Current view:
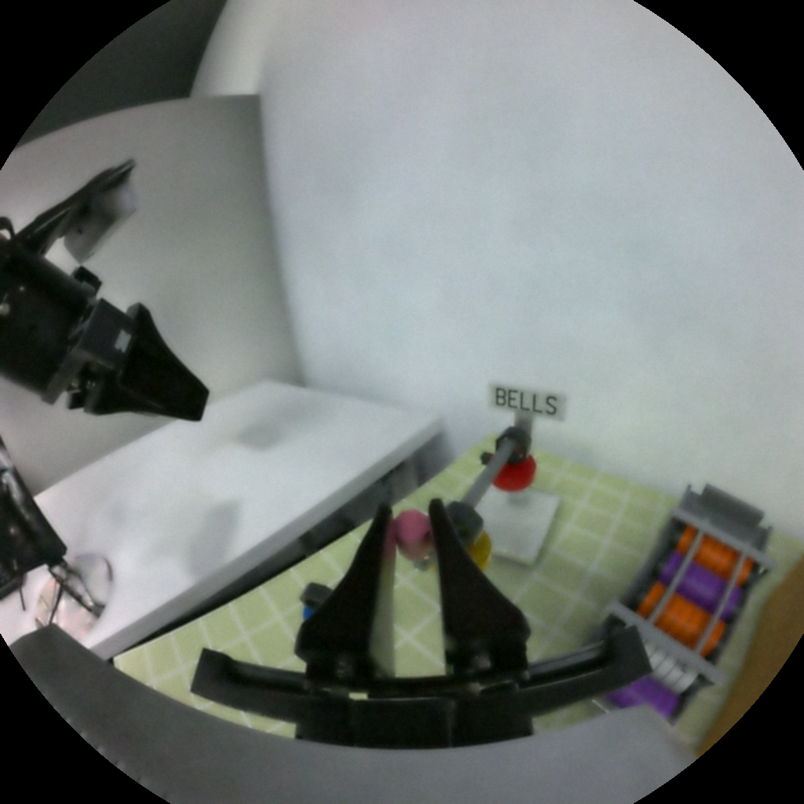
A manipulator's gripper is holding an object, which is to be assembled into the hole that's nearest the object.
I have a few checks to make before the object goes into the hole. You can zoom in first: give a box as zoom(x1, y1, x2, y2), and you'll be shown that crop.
zoom(350, 510, 450, 610)
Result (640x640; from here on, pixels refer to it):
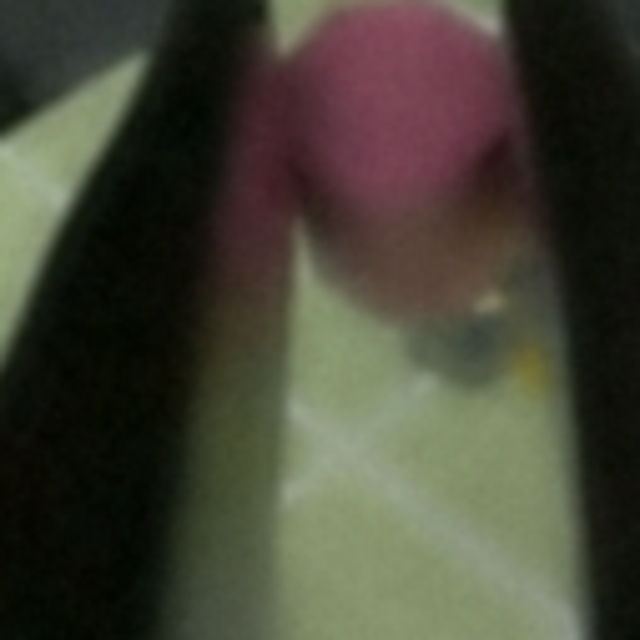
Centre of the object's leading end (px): (435, 352)
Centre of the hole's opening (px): (484, 280)
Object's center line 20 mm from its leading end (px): (419, 261)
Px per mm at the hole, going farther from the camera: 8.7
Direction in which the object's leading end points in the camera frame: [0.10, 0.77, 0.63]
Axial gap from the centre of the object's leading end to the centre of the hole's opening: 3 mm
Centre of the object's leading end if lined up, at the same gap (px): (481, 261)
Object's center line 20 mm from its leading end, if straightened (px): (411, 207)
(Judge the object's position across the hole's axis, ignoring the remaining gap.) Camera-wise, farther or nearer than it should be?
Nearer
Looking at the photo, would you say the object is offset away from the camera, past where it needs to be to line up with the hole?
No
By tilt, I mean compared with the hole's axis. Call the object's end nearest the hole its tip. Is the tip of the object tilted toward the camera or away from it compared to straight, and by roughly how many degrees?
Away from the camera, 15°
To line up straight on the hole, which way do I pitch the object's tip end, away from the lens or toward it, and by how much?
Toward the lens, 15°
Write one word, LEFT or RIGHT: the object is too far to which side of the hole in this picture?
LEFT
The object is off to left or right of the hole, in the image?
Left
